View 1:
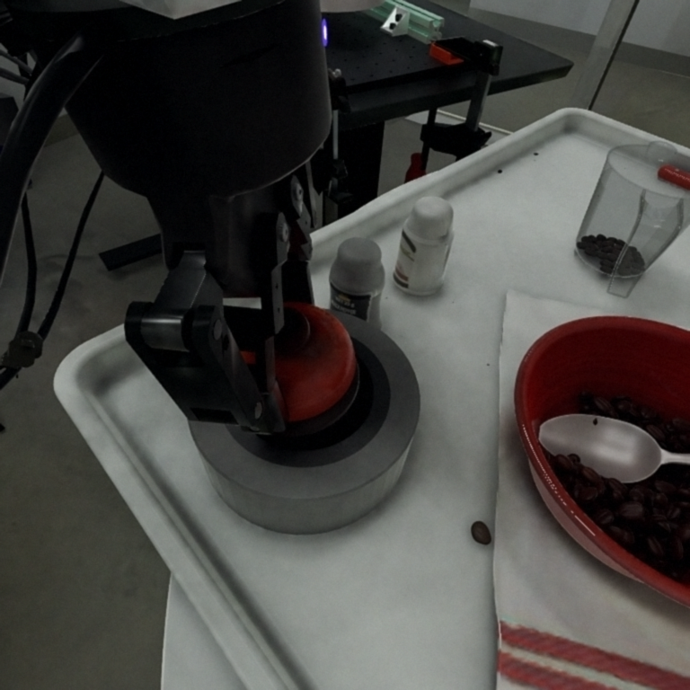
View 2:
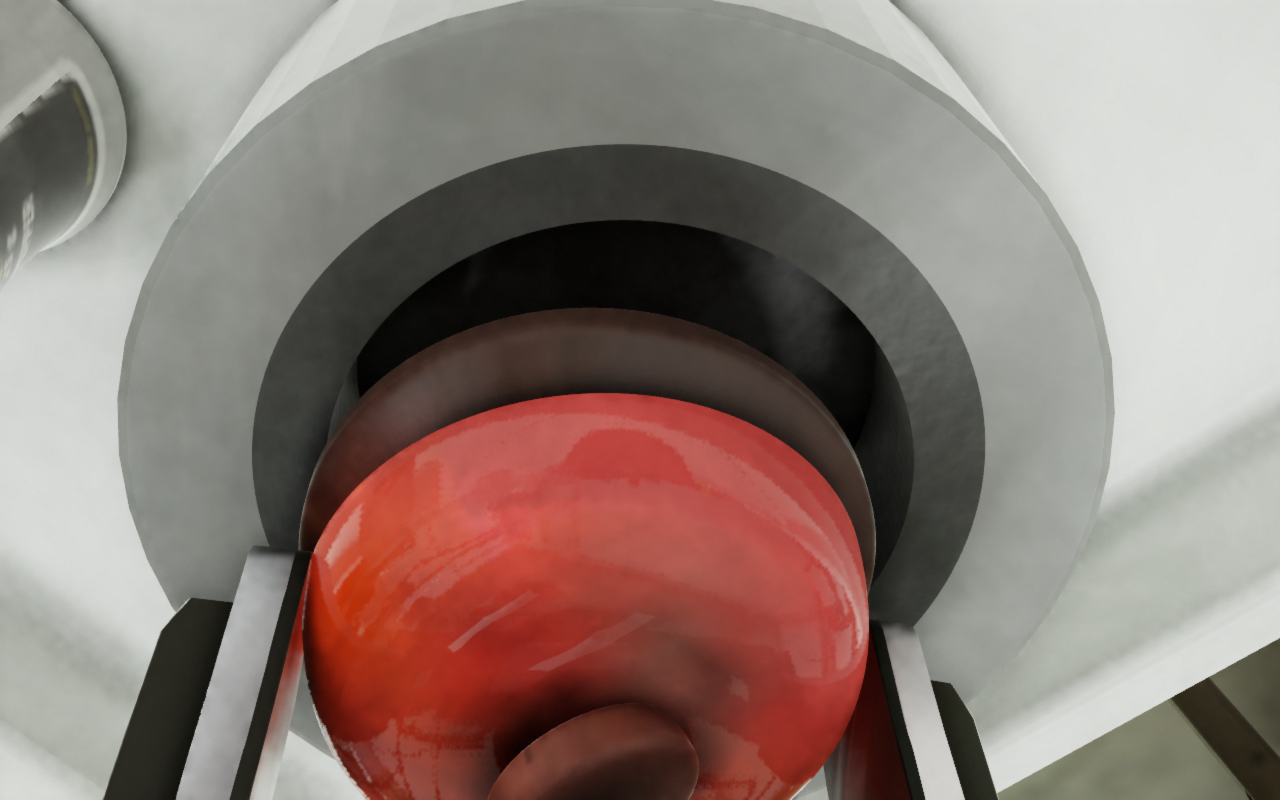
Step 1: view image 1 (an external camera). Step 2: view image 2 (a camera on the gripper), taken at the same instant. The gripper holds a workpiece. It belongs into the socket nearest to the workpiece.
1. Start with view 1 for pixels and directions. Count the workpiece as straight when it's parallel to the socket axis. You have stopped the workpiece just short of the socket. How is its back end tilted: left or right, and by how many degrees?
Left, 3°

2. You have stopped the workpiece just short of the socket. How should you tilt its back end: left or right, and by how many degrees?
Right, 3°

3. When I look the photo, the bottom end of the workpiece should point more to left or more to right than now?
left

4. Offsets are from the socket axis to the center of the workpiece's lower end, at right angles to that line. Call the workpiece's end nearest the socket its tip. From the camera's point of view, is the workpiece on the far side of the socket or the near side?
The far side

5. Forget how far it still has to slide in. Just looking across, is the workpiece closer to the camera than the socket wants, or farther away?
farther away

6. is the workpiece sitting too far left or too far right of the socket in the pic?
too far left

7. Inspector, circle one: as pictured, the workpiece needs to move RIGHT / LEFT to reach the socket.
Right
